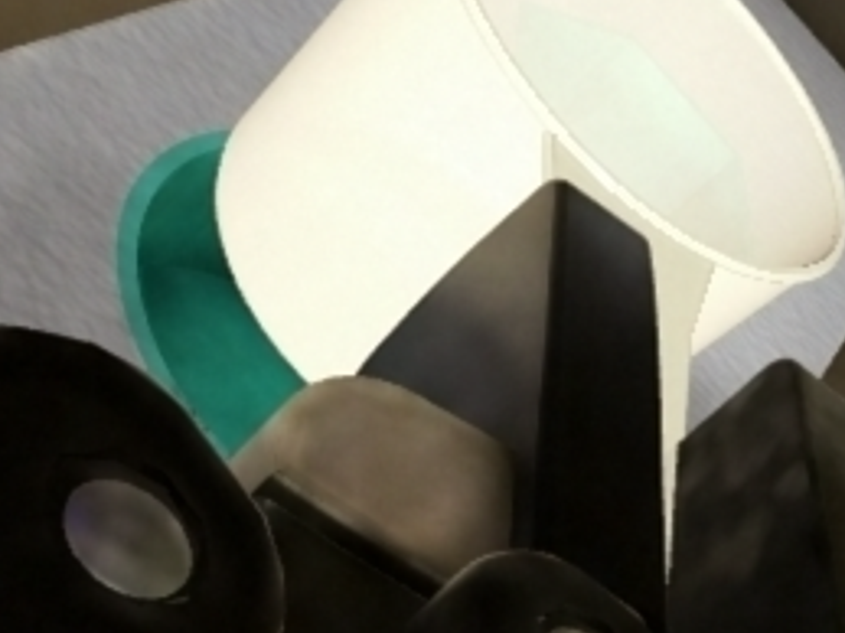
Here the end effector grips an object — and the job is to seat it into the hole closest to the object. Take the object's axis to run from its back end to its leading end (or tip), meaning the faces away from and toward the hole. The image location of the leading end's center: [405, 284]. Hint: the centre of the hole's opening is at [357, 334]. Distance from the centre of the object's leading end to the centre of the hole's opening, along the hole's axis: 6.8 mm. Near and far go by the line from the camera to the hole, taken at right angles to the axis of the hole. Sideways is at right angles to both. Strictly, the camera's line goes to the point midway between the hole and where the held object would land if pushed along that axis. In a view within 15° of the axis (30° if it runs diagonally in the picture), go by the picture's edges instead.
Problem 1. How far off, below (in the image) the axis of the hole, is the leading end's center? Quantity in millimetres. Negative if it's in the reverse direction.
-0.4

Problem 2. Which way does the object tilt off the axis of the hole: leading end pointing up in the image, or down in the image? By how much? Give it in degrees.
0.7° up

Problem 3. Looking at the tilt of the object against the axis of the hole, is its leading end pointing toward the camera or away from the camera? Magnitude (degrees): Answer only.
0.8° toward

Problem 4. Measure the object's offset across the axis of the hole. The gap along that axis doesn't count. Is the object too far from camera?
Yes

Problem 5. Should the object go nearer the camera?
Yes
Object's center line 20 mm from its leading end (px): [539, 161]
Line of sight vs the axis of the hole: 52.6°
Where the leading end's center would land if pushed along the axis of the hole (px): [363, 323]
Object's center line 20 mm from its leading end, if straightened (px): [536, 160]
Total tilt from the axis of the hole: 1.1°
